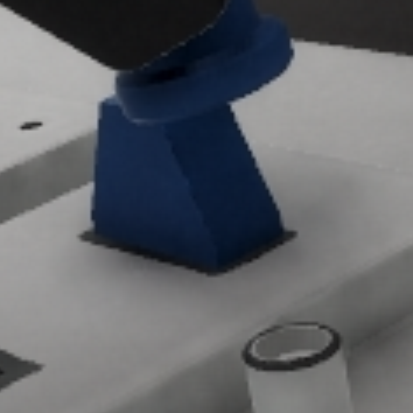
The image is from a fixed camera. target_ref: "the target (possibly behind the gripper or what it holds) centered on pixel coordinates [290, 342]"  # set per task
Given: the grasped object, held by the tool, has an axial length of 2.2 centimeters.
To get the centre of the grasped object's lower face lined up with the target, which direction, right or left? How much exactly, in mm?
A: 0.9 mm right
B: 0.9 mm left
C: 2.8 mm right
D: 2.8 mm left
C
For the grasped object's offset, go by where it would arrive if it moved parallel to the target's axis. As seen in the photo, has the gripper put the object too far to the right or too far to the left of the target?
It has put it too far to the left.
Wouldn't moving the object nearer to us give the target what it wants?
Yes
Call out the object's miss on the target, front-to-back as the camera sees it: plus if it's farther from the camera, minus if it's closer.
+1.9 mm
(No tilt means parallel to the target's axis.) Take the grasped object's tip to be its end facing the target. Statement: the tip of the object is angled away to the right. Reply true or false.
true
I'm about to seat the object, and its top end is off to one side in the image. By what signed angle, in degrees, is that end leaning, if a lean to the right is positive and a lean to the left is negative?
-10°
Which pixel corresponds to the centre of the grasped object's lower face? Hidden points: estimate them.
(210, 87)
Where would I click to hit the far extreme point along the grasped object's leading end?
(208, 65)
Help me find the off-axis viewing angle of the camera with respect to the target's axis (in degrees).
65
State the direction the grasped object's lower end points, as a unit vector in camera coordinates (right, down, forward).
[0.35, 0.90, 0.26]
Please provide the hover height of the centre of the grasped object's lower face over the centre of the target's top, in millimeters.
22.8
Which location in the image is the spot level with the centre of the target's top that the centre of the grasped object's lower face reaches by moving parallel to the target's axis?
(256, 339)
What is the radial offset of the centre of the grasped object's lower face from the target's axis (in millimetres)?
3.3
